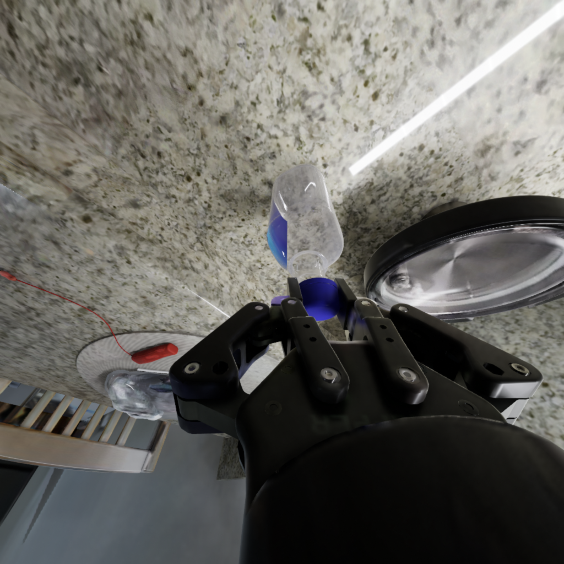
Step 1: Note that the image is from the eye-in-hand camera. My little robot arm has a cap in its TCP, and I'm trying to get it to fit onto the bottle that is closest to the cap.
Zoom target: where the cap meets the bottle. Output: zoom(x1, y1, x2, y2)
zoom(270, 240, 370, 340)
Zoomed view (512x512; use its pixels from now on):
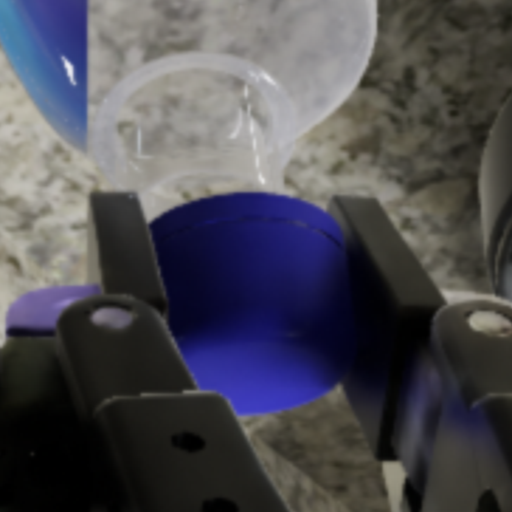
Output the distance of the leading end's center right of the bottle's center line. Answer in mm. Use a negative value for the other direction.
4
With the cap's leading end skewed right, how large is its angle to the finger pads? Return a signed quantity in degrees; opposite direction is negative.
0
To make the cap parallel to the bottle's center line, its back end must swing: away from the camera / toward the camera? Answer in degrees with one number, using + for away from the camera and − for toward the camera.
-13
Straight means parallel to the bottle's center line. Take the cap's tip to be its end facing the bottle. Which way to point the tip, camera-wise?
Away from the camera.
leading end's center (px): (235,250)
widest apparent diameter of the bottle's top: 174 px
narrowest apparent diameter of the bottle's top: 124 px
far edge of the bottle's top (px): (210,289)
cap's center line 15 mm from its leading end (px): (245,346)
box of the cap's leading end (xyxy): [130, 190, 343, 301]
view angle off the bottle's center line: 44 deg
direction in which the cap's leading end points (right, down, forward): [0.00, -0.84, 0.55]
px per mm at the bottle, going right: 7.0
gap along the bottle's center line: 5 mm
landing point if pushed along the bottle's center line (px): (232,227)
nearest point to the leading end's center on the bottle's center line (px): (204,252)
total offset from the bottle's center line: 4 mm
